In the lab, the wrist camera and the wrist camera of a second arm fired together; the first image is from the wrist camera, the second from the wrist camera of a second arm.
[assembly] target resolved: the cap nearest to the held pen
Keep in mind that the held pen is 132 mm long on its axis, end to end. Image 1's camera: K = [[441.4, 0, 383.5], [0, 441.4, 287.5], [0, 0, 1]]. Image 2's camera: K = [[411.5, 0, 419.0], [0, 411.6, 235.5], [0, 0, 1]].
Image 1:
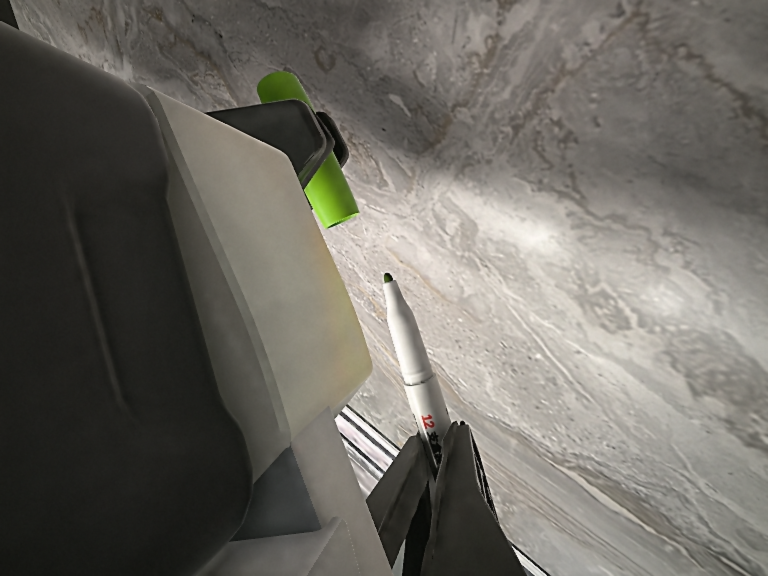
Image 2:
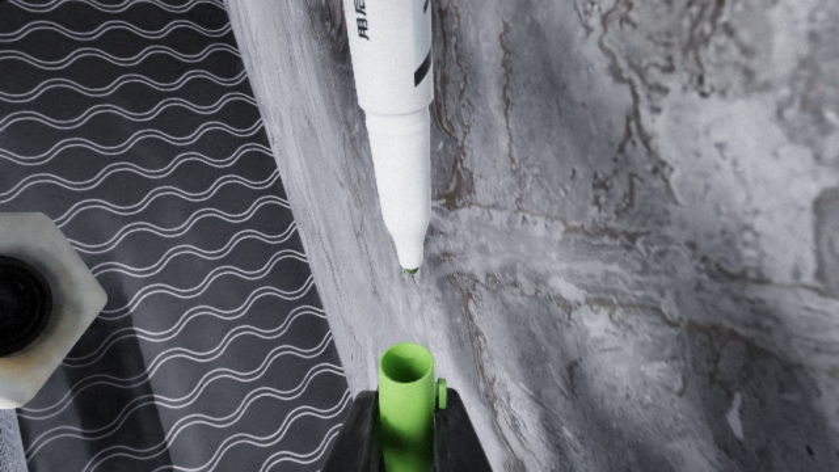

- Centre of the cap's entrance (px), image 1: (342, 220)
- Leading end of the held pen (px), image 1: (386, 272)
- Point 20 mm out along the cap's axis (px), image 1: (373, 284)
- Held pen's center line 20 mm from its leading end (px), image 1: (407, 338)
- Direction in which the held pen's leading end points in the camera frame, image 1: [-0.30, -0.95, -0.08]
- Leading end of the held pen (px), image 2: (412, 273)
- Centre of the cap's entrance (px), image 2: (406, 362)
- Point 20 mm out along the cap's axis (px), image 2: (403, 282)
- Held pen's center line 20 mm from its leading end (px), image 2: (403, 179)
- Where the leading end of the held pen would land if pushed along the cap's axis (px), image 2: (413, 344)
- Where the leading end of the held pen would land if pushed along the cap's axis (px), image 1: (358, 213)
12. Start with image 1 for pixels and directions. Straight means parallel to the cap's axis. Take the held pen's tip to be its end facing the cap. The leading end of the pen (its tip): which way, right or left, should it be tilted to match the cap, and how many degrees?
Left, 8.1°
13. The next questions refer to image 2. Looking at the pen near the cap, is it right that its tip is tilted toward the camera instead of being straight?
No
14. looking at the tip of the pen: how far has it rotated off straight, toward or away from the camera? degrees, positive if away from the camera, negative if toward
+7.4°
